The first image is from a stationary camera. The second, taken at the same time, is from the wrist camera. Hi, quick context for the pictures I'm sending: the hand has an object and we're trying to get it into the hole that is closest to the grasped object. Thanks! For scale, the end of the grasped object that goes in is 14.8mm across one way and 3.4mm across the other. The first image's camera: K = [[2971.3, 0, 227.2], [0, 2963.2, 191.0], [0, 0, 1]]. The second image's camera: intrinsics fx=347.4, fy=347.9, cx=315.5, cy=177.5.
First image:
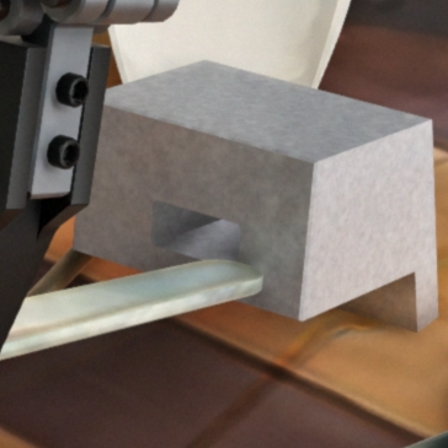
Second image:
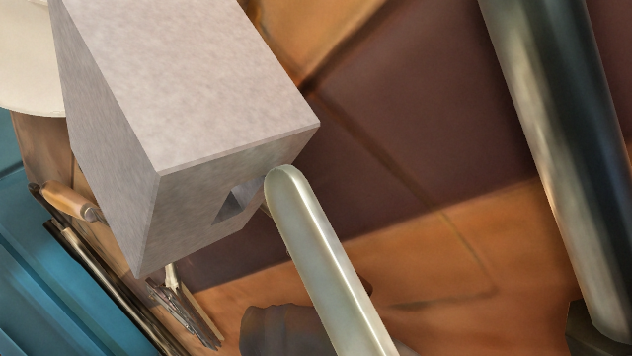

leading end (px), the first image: (248, 272)
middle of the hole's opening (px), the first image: (195, 234)
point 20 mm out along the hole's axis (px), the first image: (133, 257)
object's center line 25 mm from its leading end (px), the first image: (163, 292)
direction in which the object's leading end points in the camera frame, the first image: [0.62, -0.13, 0.77]
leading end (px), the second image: (274, 169)
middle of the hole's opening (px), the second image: (238, 201)
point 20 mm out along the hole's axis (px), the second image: (283, 277)
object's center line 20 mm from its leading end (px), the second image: (318, 257)
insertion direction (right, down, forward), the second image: [-0.54, -0.82, 0.21]
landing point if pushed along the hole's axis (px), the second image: (272, 166)
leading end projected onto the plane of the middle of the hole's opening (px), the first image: (250, 271)
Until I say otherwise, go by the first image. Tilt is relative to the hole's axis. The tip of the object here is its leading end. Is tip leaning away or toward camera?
toward
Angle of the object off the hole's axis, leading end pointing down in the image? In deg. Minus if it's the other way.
6
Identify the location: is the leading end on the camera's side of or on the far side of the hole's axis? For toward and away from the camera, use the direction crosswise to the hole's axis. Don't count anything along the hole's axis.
camera's side
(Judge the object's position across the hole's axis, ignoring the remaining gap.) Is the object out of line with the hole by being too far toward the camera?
Yes
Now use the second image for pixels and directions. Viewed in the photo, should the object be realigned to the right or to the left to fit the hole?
Left
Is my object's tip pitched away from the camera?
No.
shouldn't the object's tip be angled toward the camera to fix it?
no
